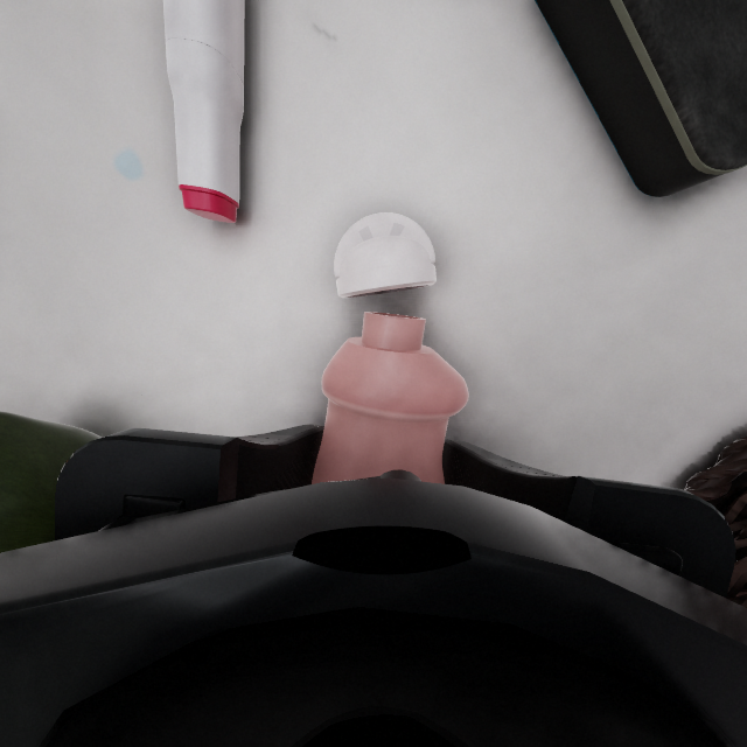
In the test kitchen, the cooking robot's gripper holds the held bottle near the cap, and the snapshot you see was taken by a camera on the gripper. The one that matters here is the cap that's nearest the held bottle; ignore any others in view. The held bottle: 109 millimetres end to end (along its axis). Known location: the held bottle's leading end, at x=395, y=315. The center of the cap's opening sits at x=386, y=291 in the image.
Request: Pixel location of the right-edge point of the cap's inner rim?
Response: x=428, y=285
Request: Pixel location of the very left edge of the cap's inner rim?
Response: x=346, y=297
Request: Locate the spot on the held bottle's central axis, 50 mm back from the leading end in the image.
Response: x=376, y=456
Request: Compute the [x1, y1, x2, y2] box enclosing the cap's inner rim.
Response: [346, 285, 428, 297]
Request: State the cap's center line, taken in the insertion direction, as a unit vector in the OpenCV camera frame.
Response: [-0.14, -0.95, -0.27]
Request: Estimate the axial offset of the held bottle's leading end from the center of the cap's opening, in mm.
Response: 7 mm
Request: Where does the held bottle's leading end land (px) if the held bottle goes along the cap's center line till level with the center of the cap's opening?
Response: x=392, y=291
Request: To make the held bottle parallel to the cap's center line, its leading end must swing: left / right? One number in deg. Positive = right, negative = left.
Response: -14
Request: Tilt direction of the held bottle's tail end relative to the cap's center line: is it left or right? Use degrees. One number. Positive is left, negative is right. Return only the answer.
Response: 14
